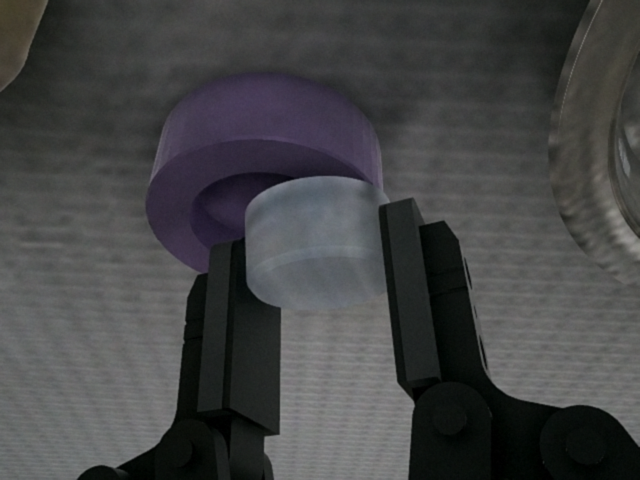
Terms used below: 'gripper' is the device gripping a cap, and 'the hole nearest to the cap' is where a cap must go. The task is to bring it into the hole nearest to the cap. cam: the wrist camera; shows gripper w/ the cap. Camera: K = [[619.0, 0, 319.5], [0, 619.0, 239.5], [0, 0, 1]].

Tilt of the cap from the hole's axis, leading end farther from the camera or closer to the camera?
closer
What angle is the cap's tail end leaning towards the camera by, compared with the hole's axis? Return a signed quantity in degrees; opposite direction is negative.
-12
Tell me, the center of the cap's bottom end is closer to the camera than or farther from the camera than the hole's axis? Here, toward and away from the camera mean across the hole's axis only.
closer
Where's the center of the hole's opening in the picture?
x=265, y=225
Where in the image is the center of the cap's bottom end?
x=317, y=214
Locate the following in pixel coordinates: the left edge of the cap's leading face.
x=244, y=217
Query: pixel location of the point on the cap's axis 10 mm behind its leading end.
x=321, y=256
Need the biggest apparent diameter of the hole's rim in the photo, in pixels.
153
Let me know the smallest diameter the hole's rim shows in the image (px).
96
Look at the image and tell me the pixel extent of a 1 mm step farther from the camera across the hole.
2.7
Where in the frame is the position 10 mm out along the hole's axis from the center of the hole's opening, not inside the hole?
x=262, y=260
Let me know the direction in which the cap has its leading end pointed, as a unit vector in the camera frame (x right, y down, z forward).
[-0.08, -0.90, 0.43]
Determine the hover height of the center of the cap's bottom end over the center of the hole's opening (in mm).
3.4
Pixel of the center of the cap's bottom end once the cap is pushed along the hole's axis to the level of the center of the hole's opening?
x=318, y=202
